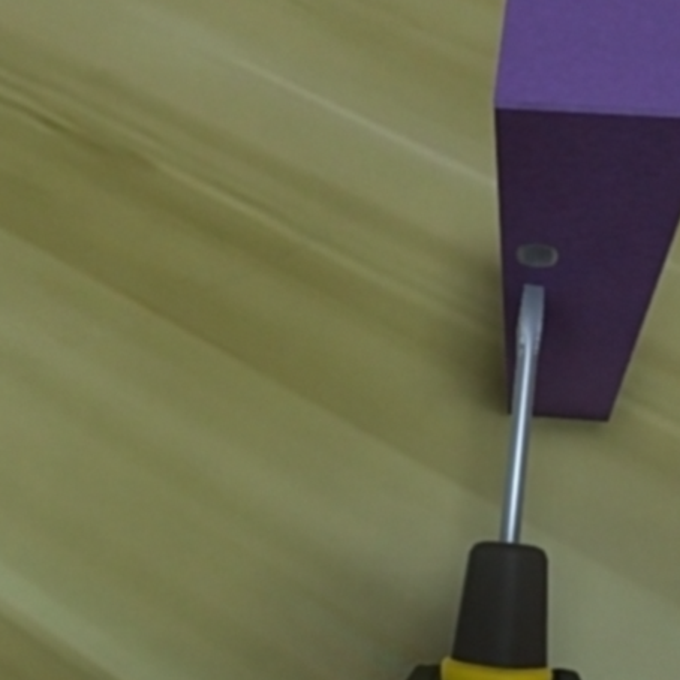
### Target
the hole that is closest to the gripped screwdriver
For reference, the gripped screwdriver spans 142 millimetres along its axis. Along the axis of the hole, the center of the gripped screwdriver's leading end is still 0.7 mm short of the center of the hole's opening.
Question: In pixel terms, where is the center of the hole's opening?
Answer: [536, 255]
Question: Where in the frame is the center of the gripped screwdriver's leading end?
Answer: [534, 286]
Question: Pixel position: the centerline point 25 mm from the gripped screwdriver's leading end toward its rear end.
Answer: [520, 423]
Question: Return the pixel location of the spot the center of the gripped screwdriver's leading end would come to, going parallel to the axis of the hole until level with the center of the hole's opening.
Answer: [534, 283]
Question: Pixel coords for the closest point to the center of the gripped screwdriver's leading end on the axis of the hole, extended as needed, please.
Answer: [536, 259]
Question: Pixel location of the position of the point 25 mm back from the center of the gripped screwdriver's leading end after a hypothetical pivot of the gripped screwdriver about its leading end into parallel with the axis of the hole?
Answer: [522, 416]
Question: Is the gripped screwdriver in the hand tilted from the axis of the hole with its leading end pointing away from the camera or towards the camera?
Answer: Towards
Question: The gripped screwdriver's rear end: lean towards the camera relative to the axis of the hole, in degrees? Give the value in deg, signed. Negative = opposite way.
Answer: -8
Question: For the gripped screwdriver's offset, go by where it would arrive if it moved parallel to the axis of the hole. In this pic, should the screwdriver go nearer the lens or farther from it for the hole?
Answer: Nearer
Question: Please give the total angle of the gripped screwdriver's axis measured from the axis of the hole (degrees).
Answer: 8
